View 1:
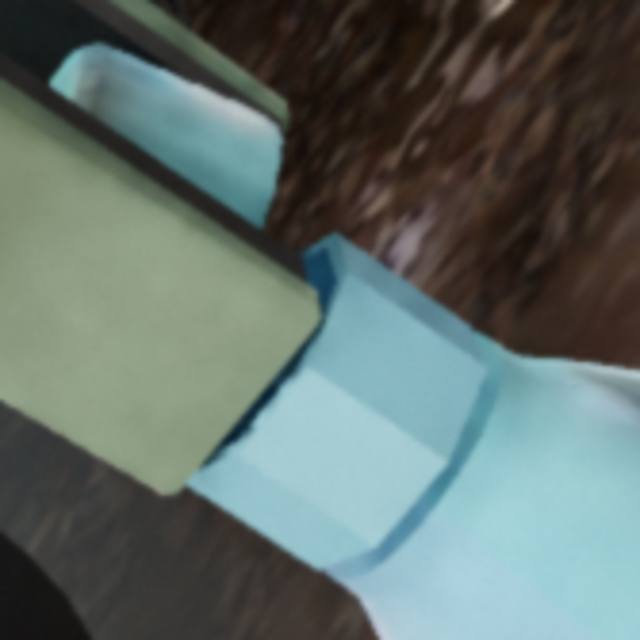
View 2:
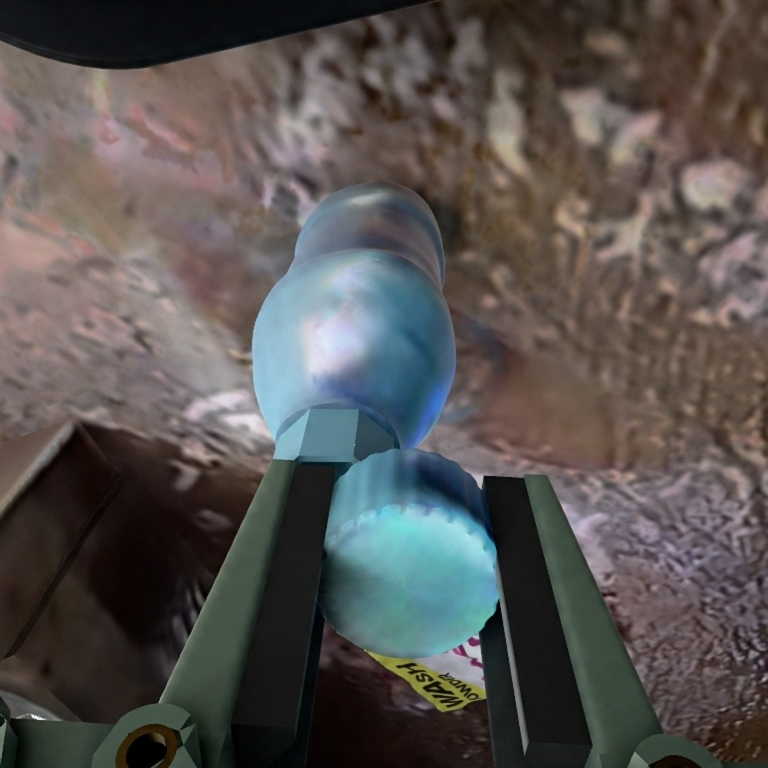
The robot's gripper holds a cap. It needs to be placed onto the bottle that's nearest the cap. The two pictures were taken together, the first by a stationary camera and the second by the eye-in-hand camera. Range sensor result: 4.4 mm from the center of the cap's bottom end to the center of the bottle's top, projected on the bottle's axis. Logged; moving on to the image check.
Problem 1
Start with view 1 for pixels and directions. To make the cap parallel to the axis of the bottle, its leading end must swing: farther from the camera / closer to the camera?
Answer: Farther

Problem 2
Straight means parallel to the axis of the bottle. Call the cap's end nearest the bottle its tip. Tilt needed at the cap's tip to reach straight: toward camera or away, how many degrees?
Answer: Away, 3°

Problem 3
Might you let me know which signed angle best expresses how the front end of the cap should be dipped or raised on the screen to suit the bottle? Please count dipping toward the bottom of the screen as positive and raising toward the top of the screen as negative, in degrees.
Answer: +9°

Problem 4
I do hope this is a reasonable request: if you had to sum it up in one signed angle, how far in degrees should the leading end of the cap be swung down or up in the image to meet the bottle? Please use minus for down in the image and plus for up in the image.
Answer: -9°

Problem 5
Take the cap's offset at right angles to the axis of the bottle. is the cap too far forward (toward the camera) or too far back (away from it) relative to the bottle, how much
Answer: too far back, 14.7 mm

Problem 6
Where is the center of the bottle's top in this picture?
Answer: [257, 355]

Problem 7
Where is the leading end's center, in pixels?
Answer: [204, 273]

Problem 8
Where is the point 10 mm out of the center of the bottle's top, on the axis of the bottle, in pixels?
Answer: [169, 295]

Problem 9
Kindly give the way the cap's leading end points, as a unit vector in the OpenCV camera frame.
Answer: [0.89, 0.40, 0.23]

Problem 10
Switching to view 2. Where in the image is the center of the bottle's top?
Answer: [329, 505]

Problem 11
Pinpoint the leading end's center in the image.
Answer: [406, 520]

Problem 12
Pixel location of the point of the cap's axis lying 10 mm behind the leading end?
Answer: [407, 553]

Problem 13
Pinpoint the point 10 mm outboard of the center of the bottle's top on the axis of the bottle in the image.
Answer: [324, 542]

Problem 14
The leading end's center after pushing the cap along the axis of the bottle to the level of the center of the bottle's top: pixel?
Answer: [406, 505]

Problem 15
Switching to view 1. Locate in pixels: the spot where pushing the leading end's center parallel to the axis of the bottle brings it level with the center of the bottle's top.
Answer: [241, 298]
